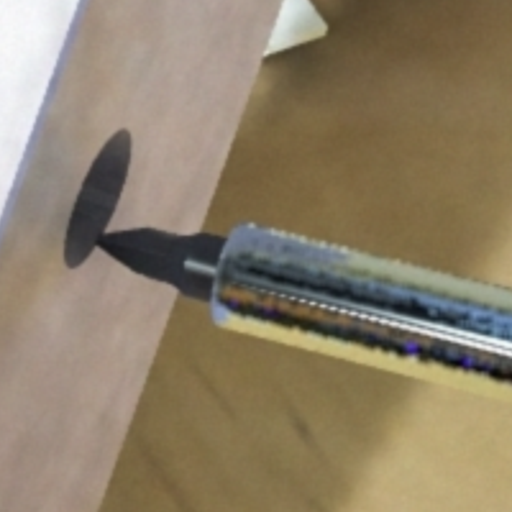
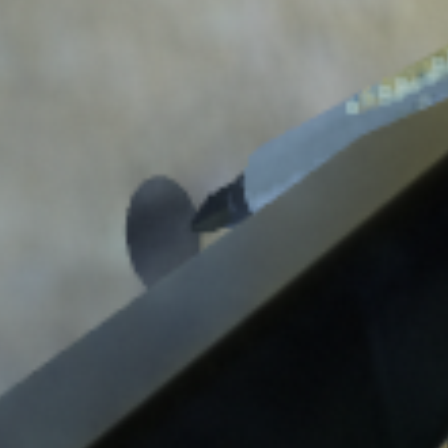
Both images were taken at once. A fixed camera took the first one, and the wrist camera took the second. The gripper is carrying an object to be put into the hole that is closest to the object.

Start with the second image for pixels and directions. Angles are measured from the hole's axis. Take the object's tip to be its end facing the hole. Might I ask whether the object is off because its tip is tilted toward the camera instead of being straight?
No

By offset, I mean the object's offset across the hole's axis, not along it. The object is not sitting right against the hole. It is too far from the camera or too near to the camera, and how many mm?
Too far from the camera, by 3 mm.

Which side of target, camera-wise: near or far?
Far.

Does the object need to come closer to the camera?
Yes.
